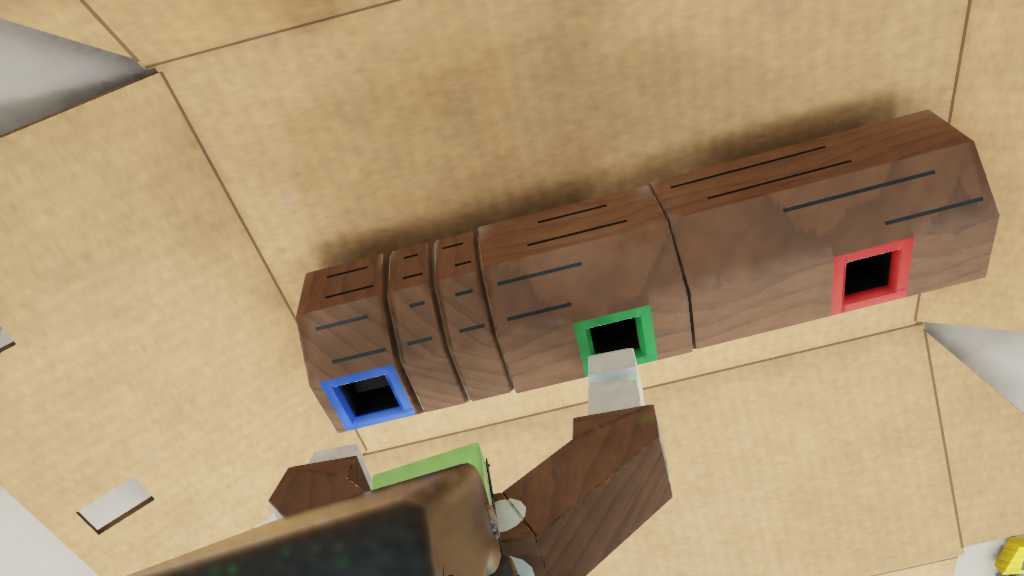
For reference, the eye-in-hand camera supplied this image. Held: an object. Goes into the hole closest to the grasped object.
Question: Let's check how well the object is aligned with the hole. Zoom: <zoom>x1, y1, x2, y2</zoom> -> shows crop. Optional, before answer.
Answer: <zoom>520, 300, 750, 530</zoom>
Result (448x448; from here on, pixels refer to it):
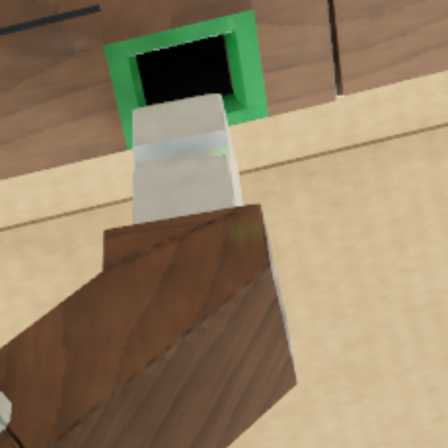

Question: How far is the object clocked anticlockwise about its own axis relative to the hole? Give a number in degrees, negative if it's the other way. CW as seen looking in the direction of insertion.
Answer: +2

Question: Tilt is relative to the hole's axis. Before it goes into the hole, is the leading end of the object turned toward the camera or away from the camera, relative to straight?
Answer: away

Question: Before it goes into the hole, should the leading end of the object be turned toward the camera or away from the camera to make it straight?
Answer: toward

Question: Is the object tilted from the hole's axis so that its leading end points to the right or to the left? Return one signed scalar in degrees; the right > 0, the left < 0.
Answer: +7

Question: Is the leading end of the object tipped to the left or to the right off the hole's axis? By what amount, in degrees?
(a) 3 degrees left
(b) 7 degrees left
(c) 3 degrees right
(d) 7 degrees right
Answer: d

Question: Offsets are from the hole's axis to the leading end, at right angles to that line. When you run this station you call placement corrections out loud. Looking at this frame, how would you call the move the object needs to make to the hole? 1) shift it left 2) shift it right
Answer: 2

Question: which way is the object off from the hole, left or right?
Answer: left
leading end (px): [184, 127]
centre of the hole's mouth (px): [188, 82]
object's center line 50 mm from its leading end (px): [201, 363]
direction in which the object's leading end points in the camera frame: [0.10, -0.39, 0.91]
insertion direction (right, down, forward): [-0.11, -0.60, 0.79]
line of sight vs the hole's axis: 44 degrees
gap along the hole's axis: 8.1 mm
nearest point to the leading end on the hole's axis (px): [201, 122]
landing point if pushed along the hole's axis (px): [171, 87]
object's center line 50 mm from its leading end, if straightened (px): [286, 443]
